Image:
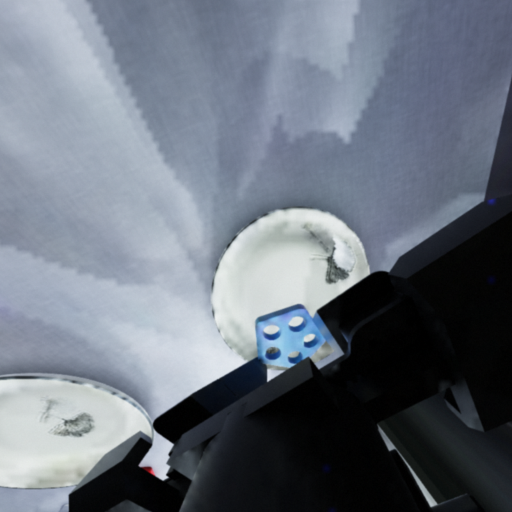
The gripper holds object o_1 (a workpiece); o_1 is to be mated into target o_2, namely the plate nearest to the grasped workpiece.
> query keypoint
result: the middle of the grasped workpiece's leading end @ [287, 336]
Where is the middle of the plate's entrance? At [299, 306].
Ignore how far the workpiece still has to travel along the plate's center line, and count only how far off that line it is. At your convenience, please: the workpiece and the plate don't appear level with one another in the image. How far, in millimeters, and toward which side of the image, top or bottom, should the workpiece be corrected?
Toward the bottom, 8.0 mm
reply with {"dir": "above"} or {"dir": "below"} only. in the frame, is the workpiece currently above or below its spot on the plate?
{"dir": "above"}
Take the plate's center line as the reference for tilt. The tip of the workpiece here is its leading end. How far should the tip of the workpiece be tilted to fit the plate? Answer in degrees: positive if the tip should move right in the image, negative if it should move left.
-8.2°
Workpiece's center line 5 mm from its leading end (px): [288, 340]
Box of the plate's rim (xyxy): [214, 210, 367, 369]
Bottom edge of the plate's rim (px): [298, 367]
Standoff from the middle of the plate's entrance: 72.1 mm
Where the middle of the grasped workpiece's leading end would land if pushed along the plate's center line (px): [267, 302]
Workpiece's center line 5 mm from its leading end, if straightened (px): [289, 339]
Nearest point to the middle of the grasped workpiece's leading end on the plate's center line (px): [327, 338]
